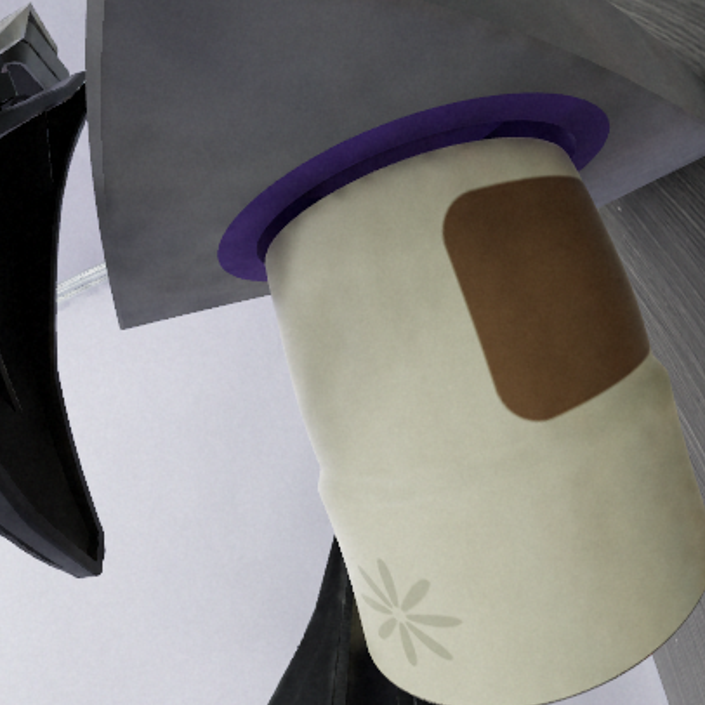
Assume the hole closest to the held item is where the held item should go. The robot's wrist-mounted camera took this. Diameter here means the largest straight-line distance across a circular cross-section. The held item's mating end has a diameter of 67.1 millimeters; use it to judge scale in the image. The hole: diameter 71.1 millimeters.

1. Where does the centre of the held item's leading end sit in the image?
x=419, y=209
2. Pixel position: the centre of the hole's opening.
x=421, y=210
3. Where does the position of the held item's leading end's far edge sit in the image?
x=430, y=239
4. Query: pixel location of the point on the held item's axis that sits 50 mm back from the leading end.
x=496, y=444
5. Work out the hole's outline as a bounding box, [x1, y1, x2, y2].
[256, 121, 575, 270]
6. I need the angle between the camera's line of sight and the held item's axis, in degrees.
74.0 deg
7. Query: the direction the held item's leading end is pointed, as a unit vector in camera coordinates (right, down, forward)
[-0.31, -0.95, 0.09]
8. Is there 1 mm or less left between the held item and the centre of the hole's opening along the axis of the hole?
Yes
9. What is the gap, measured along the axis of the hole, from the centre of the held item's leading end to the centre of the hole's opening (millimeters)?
1.0 mm
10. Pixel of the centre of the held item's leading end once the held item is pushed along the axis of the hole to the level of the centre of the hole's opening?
x=417, y=205
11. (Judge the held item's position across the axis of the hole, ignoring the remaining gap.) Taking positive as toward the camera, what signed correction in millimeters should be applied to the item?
-4.3 mm
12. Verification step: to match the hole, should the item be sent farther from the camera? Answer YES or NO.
YES
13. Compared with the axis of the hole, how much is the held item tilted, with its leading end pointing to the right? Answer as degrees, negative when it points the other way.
+0.8
